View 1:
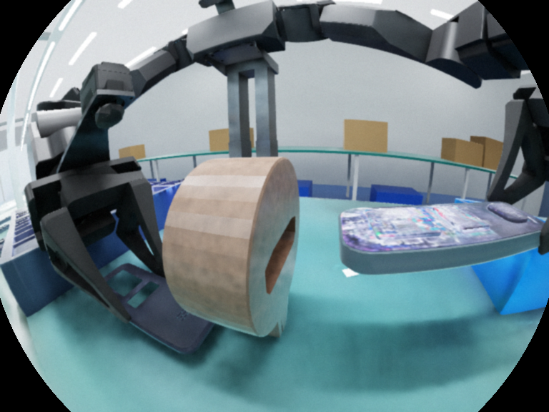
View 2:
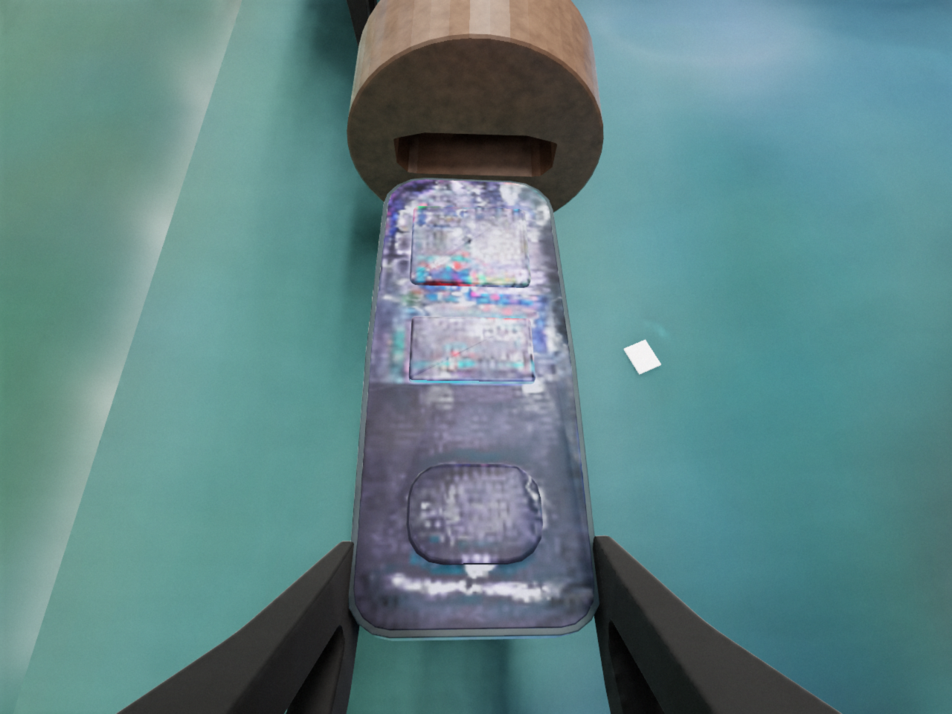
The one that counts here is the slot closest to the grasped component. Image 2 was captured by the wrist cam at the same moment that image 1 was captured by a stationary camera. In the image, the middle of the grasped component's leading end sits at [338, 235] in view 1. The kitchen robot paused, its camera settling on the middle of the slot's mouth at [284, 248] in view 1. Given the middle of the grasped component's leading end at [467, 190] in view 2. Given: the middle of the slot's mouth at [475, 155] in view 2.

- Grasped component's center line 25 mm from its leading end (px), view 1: [396, 232]
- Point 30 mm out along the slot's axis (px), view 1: [349, 255]
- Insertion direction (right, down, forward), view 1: [-0.96, -0.07, 0.28]
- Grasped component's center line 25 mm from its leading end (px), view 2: [469, 255]
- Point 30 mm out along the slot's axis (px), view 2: [474, 229]
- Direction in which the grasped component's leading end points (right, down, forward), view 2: [-0.02, -0.86, 0.51]
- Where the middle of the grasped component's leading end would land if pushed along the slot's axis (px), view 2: [469, 129]
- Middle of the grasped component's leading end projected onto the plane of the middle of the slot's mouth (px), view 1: [282, 230]
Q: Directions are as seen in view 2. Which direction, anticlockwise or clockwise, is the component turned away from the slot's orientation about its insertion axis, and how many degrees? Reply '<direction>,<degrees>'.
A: clockwise,2
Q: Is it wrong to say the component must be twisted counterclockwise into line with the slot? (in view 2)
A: No
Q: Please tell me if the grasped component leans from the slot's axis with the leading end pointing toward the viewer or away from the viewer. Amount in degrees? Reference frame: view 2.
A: 6° away
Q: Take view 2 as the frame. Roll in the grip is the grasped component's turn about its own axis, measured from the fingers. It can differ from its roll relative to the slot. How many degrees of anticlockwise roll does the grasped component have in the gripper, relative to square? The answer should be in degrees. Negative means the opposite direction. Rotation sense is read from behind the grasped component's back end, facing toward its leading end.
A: -5
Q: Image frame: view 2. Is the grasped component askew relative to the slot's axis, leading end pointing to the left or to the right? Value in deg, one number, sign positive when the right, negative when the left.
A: -1
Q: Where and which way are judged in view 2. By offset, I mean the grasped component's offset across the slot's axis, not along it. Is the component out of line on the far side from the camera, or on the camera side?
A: On the camera side, 10.5 mm.
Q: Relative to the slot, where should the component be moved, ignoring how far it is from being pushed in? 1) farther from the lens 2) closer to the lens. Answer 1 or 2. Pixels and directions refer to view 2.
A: 1
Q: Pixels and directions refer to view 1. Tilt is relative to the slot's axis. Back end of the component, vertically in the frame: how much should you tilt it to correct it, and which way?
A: 6°, down
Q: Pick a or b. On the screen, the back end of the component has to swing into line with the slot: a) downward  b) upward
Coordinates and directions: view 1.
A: a
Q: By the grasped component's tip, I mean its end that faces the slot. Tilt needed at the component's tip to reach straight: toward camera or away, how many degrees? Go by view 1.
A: Toward, 2°
